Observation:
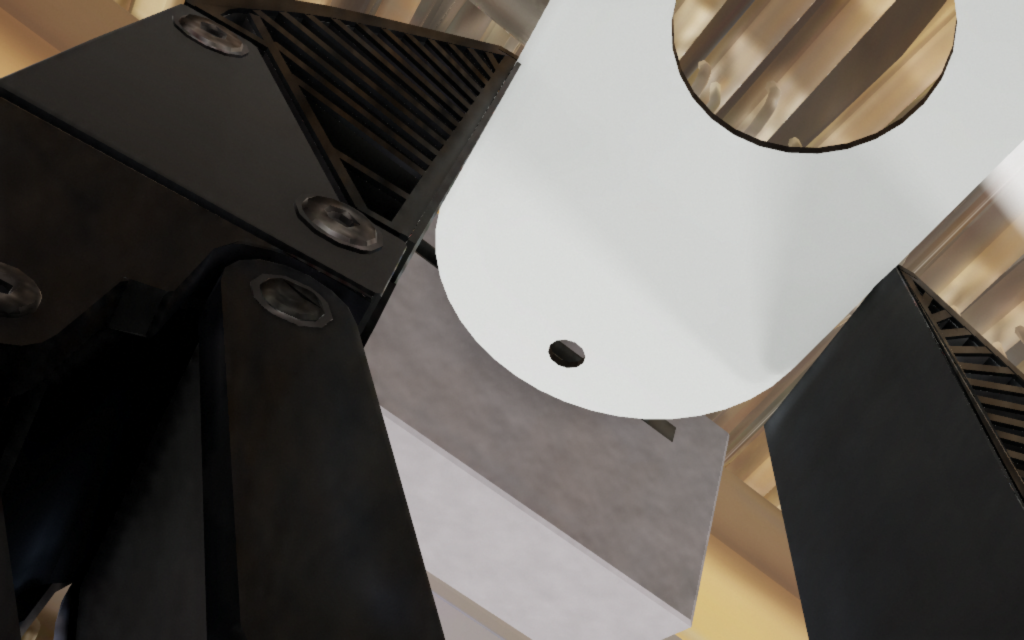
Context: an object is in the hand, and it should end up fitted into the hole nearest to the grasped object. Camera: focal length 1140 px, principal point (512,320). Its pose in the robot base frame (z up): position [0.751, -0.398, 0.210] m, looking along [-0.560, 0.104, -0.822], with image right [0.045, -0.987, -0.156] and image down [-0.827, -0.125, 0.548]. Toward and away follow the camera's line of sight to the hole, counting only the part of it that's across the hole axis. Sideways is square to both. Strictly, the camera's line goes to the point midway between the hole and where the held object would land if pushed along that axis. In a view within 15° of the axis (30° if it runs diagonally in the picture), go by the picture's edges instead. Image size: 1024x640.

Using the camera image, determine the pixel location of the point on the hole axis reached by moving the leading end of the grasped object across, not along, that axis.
(604,277)

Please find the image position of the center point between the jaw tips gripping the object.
(649,244)

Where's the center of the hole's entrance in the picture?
(536,332)

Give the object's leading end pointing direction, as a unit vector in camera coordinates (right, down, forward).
[-0.41, 0.60, 0.68]

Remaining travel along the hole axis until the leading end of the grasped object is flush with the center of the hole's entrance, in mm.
19.0 mm

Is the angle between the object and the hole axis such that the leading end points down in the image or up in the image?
down

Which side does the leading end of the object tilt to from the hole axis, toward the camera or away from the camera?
away

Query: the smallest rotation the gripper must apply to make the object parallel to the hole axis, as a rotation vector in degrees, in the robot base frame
[0, -4, -11]

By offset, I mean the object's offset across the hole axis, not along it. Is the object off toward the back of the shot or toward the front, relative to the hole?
Toward the front

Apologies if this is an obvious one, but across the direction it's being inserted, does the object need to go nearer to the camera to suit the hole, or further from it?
further

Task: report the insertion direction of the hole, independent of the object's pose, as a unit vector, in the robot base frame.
[-0.79, 0.57, -0.22]

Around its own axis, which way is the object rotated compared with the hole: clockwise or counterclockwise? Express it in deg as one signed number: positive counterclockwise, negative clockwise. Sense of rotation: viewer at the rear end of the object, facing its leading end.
0

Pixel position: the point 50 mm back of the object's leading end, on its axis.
(731,135)

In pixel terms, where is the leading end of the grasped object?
(540,387)

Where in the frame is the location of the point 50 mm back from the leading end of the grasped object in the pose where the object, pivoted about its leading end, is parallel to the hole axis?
(798,196)

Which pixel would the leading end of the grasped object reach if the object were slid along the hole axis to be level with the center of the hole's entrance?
(468,439)

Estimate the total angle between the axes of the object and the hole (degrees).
12°
